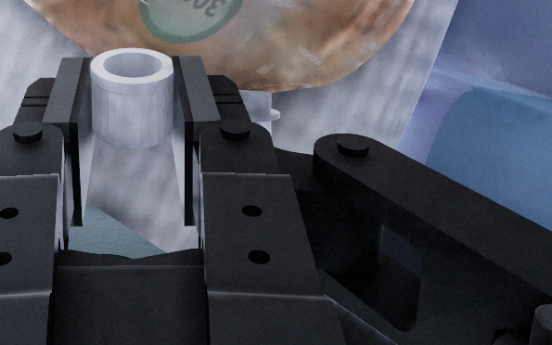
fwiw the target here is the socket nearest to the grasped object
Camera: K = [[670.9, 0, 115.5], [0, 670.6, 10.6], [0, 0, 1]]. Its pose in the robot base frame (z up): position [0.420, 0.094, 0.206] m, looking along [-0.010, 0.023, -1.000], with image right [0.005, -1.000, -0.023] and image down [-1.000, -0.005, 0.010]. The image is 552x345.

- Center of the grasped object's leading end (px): (132, 128)
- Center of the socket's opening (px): (101, 269)
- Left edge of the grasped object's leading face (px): (91, 128)
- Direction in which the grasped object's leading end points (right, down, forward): [0.00, 0.94, 0.35]
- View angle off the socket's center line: 68°
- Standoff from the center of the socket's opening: 33.3 mm
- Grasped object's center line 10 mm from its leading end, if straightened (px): (132, 86)
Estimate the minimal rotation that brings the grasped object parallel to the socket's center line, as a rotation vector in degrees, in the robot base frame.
[0, 20, 0]
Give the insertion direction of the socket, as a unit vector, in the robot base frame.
[-1.00, 0.00, 0.00]
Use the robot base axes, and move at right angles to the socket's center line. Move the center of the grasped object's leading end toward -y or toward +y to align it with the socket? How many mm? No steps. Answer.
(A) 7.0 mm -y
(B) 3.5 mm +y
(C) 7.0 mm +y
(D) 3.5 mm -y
C
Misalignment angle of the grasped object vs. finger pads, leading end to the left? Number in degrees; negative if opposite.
+2
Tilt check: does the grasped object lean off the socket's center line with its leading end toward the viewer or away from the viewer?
Away
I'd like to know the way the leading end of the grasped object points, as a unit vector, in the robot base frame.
[-0.94, 0.00, -0.34]
